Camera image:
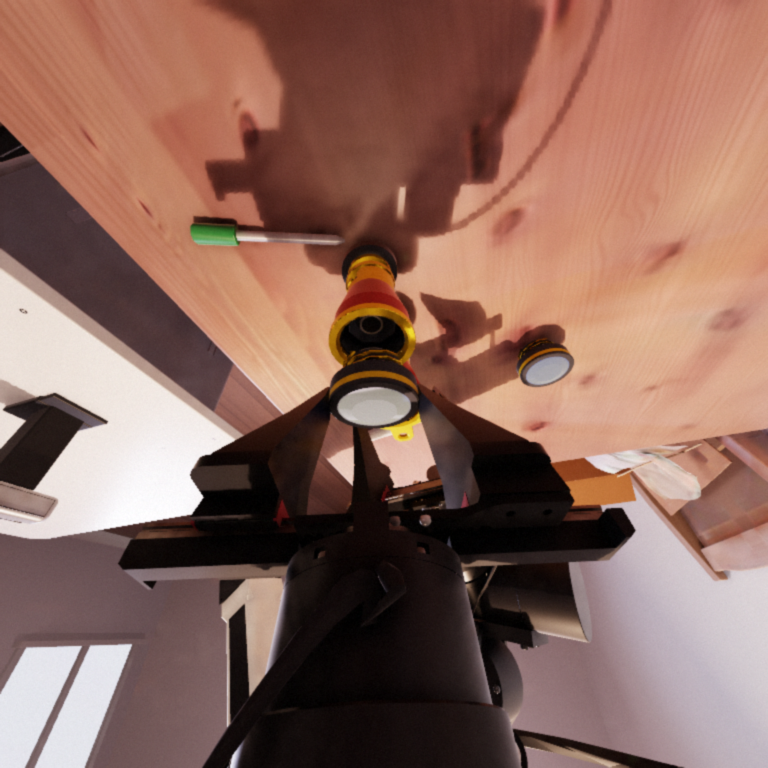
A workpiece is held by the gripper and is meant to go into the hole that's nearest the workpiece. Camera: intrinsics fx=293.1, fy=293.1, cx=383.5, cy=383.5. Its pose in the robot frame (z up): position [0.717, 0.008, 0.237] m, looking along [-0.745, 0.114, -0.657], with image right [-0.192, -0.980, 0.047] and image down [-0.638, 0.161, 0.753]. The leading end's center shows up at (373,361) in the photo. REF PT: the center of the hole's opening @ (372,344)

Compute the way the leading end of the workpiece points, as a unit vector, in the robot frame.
[0.09, -0.02, -1.00]
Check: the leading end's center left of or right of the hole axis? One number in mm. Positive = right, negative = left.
0
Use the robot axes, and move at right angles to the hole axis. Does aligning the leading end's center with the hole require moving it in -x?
No
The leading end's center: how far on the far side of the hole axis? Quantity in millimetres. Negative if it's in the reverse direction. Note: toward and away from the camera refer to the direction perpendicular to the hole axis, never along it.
+11
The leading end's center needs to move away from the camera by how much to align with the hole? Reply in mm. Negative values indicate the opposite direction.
-11
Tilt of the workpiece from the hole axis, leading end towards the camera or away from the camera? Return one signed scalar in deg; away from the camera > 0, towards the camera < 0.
-5.4
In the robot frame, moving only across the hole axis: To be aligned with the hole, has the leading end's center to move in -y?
Yes
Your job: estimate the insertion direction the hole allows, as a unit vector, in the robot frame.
[0.00, 0.00, -1.00]
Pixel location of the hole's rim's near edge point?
(371,315)
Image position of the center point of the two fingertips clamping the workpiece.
(373,389)
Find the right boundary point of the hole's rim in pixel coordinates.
(407,343)
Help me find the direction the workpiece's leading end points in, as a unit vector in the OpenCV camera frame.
[-0.04, -0.81, 0.58]
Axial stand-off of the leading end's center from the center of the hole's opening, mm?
3 mm
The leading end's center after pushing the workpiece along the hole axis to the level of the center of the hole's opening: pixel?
(373,358)
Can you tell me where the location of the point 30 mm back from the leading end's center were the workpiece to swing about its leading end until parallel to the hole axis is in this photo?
(374,398)
